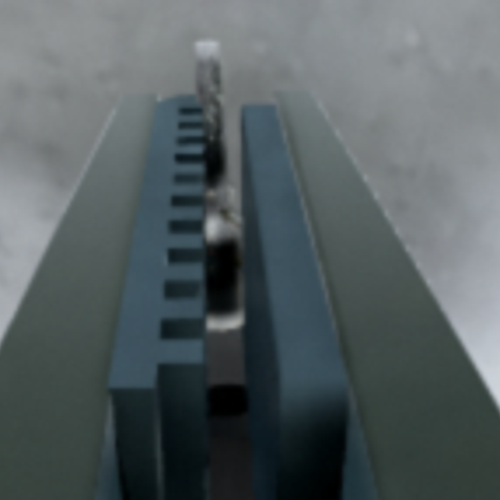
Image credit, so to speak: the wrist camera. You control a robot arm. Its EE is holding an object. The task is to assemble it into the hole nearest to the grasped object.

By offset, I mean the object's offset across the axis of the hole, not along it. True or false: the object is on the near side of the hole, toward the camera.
False
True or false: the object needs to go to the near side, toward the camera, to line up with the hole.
True
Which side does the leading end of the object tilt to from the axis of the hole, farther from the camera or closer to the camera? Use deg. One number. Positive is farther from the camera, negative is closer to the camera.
3
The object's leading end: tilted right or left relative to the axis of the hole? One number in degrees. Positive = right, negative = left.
0
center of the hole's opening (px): (226, 399)
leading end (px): (220, 323)
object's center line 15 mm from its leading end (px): (213, 173)
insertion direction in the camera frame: [0.06, 0.96, 0.26]
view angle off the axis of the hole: 60 degrees
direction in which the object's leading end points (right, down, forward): [0.05, 0.95, 0.30]
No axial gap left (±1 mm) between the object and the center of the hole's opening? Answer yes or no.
no
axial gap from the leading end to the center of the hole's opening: 7.3 mm
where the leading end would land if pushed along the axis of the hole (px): (223, 390)
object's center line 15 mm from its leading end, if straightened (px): (212, 170)
